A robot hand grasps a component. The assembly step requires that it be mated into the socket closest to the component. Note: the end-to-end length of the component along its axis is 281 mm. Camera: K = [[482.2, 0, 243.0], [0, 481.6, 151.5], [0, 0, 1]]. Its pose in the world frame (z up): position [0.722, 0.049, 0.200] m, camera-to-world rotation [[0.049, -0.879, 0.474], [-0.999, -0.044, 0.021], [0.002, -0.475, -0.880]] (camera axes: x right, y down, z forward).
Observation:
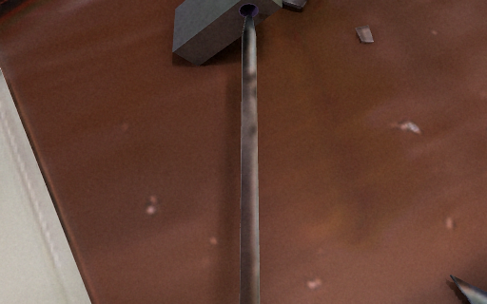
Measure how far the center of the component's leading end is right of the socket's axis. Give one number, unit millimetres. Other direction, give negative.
0.0
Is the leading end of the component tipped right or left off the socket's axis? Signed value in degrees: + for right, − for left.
0
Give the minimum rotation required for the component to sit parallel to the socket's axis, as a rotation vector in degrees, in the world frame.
[0, -5, 0]
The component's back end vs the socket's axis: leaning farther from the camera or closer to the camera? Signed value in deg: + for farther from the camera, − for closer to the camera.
-5
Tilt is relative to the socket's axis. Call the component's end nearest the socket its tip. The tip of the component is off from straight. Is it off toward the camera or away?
away
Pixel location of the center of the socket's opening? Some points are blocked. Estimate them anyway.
(248, 10)
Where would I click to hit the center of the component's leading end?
(248, 17)
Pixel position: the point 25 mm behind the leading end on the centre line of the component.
(250, 58)
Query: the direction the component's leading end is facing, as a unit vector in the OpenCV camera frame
[-0.02, -0.84, 0.55]
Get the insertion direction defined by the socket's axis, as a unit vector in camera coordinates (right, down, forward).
[-0.02, -0.88, 0.47]
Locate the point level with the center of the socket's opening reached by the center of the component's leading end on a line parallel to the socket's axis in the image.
(248, 11)
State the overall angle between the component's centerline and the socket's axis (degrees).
5
